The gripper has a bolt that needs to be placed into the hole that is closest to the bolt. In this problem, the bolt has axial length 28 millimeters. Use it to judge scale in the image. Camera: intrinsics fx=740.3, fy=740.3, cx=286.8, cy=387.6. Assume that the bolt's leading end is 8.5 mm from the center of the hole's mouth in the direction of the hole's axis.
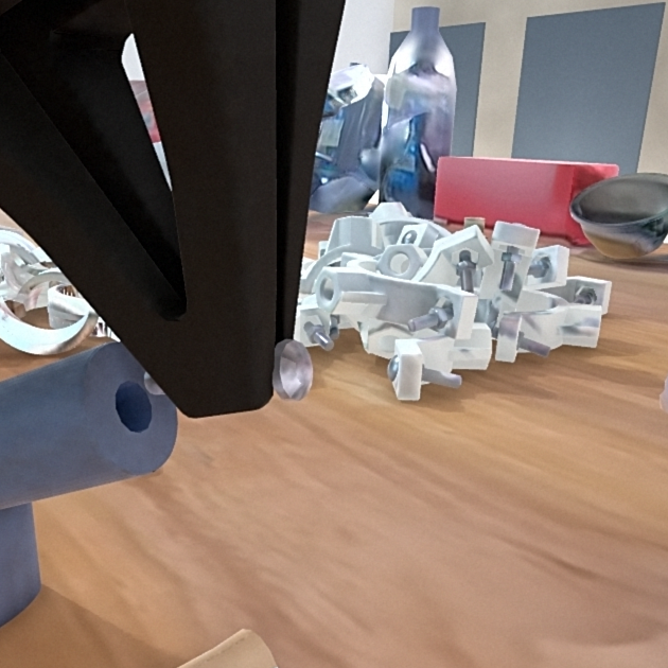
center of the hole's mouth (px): [134, 406]
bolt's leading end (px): [154, 380]
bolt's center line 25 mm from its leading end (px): [287, 371]
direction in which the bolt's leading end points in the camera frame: [-0.83, 0.04, 0.55]
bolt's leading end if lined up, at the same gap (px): [173, 394]
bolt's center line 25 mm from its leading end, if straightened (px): [289, 337]
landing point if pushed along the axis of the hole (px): [114, 392]
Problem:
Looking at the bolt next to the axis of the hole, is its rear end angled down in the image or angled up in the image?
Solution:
down
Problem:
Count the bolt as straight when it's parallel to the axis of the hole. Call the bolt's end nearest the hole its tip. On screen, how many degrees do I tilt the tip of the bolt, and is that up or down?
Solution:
10°, down
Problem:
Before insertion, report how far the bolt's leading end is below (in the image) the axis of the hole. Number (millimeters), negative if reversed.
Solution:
-3.1
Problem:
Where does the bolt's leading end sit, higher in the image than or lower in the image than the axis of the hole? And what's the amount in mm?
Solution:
higher, 3.1 mm
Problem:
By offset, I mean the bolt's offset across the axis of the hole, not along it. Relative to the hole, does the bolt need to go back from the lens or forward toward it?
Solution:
Back from the lens, 3.5 mm.
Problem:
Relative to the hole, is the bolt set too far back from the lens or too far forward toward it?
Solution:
Too far forward toward the lens, 3.5 mm.
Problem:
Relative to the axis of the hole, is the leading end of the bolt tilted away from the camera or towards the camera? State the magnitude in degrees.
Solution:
away, 6°
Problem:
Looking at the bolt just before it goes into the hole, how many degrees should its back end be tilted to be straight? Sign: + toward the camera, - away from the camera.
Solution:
-6°
